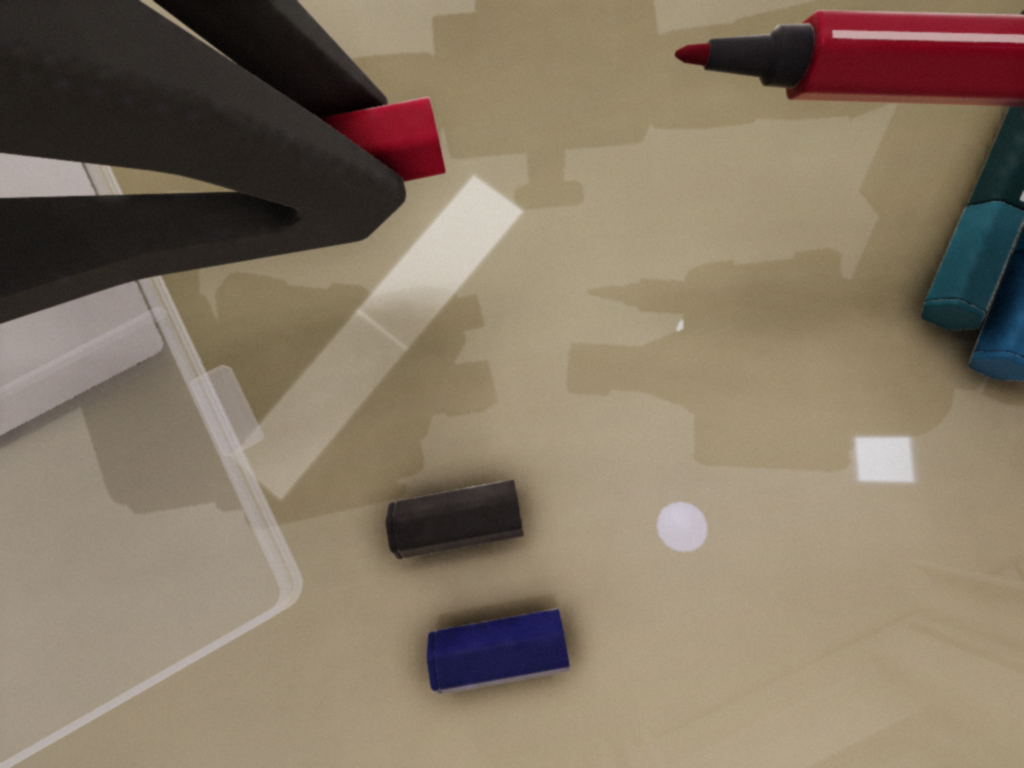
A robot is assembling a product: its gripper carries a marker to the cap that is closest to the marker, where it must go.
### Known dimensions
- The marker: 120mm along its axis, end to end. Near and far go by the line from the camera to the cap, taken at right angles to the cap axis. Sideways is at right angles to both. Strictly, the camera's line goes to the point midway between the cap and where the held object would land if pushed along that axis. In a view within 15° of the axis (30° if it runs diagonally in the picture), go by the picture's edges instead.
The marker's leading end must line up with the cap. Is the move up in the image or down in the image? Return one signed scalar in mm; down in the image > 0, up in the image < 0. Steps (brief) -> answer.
Leading end at (674, 53), cap at (437, 135)
Gap along the axis ≈ 35.3 mm
Pushed straight in, it lands at (430, 101)
Its miss has a component of 34.4 px up in the image
Scale that way ≈ 7.8 px/mm
Offset = 34.4 / 7.8 = 4.4 mm
Final answer: 4.4
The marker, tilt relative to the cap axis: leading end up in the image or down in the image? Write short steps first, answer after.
Leading end at (674, 53)
30 mm back along its center line: (892, 59)
If it were straight, that would be at (873, 14)
The difference has a component of 49.8 px down in the image
At about 8.42 px/mm, that's 49.8 / 8.42 = 5.9 mm
Its back end leans asin(5.9 / 30) = 11° that way, so its leading end points up in the image
Final answer: up
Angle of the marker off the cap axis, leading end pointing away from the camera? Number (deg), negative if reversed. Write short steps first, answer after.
Leading end at (674, 53)
30 mm back along its center line: (892, 59)
If it were straight, that would be at (873, 14)
The difference has a component of 34.9 px closer to the camera
At about 5.58 px/mm, that's 34.9 / 5.58 = 6.3 mm
Its back end leans asin(6.3 / 30) = 12° that way, so its leading end points farther from the camera
Final answer: 12
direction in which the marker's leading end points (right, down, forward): [-1.00, -0.05, 0.04]
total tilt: 17°
